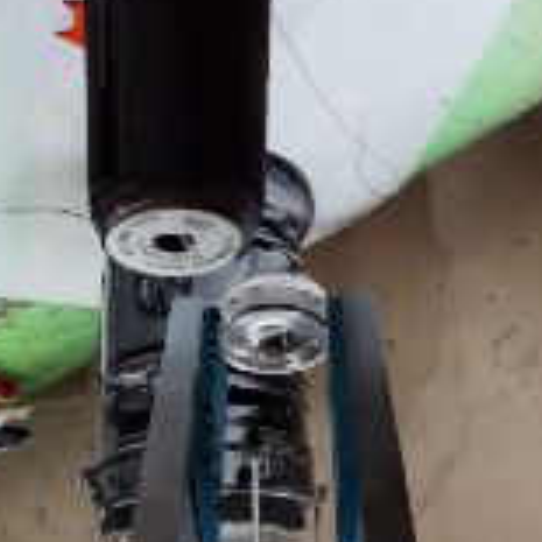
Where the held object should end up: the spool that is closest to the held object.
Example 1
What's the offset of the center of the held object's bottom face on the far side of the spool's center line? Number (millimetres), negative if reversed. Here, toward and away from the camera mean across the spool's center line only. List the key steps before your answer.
Leading end at (272, 302), spool at (176, 242)
Gap along the axis ≈ 16.5 mm
Pushed straight on, it lands at (269, 228)
Its miss has a component of 12.5 px nearer to the camera
Scale that way ≈ 2.37 px/mm
Offset = 12.5 / 2.37 = 5.3 mm
Answer: -5.3
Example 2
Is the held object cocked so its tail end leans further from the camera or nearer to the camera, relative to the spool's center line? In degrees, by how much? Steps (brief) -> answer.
If it were straight, the held object would be seen about 65° from end-on
It's seen about 53° from end-on
Its tail end leans 65 - 53 = 12° nearer to the camera, so its leading end points further from the camera
Answer: Nearer, 12 degrees
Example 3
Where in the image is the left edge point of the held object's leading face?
(218, 302)
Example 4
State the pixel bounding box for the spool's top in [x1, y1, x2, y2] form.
[100, 202, 253, 276]
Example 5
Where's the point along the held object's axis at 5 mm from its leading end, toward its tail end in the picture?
(273, 323)
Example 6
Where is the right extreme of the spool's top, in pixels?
(253, 241)
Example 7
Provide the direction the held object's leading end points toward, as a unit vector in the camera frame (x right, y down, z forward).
[0.02, -0.84, 0.54]
